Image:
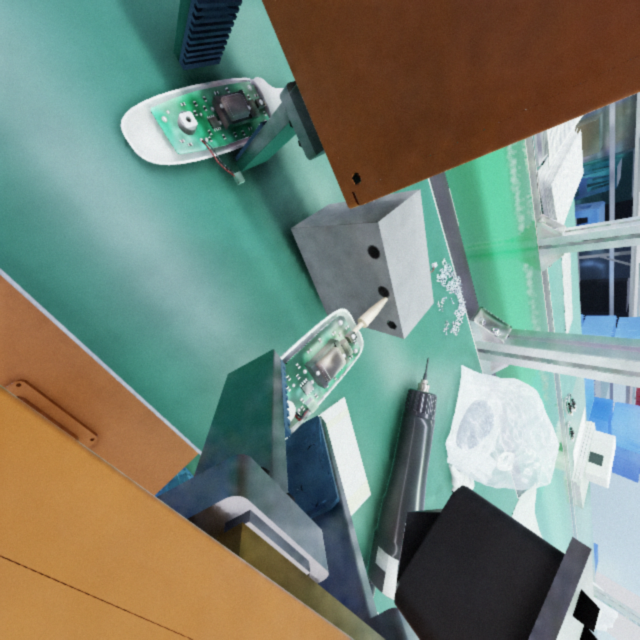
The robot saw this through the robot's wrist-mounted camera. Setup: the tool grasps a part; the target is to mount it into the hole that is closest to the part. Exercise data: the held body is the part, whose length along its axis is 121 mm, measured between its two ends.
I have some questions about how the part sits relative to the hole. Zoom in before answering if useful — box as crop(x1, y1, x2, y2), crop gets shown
crop(340, 250, 440, 350)
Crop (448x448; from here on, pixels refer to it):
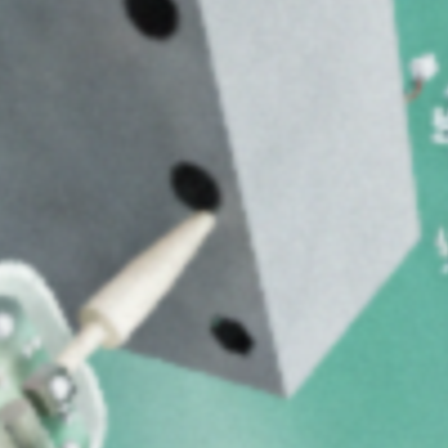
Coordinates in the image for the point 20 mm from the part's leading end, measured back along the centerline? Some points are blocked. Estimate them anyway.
(119, 306)
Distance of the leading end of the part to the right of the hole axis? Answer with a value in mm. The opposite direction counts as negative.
3.7
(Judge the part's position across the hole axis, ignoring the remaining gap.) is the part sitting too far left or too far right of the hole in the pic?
too far right
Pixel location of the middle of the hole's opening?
(195, 188)
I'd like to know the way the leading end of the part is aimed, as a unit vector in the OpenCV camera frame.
[0.66, -0.61, 0.44]
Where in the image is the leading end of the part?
(204, 218)
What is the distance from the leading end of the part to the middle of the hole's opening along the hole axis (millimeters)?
1.5 mm
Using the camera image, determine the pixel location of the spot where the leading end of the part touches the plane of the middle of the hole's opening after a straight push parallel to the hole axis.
(210, 212)
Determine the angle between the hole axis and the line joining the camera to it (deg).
50 degrees
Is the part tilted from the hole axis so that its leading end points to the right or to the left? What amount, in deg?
0 degrees
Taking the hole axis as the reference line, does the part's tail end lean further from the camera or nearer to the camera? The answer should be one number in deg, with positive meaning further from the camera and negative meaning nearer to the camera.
-1
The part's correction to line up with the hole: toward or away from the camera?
Toward
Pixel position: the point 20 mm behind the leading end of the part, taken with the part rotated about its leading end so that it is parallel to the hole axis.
(119, 307)
